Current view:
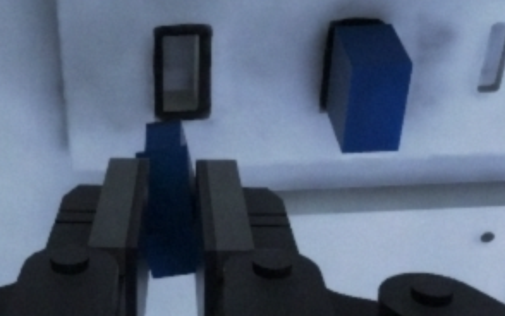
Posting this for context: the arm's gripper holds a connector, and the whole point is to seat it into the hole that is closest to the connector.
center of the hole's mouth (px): (180, 75)
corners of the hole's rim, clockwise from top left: (162, 36), (199, 34), (198, 112), (163, 113)
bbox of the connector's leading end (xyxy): [146, 117, 199, 198]
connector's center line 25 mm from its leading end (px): (172, 251)
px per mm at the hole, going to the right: 4.8
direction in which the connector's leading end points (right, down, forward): [0.04, -0.56, 0.83]
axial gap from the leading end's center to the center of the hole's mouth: 24.1 mm
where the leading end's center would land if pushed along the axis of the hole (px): (165, 87)
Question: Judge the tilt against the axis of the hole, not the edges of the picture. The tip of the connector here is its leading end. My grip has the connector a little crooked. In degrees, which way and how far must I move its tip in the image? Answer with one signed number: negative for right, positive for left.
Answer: 4°
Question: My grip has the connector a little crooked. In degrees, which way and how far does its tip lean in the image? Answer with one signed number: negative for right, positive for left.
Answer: -4°
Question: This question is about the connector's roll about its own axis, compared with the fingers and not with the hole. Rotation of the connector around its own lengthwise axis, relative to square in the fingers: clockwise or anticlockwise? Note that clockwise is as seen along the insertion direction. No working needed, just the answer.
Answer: anticlockwise
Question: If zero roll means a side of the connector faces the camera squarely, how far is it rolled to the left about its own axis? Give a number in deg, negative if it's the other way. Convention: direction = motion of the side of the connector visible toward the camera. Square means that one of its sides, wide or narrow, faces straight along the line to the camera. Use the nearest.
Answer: +12
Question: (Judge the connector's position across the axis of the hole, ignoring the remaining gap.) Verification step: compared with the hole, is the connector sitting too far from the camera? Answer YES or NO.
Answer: YES
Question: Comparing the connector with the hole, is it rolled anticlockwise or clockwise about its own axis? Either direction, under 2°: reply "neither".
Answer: anticlockwise
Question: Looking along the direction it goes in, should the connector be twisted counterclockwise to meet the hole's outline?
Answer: No.
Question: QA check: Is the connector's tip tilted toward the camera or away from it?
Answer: The tip is tilted 2° away from the camera.
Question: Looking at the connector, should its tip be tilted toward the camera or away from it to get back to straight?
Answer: toward
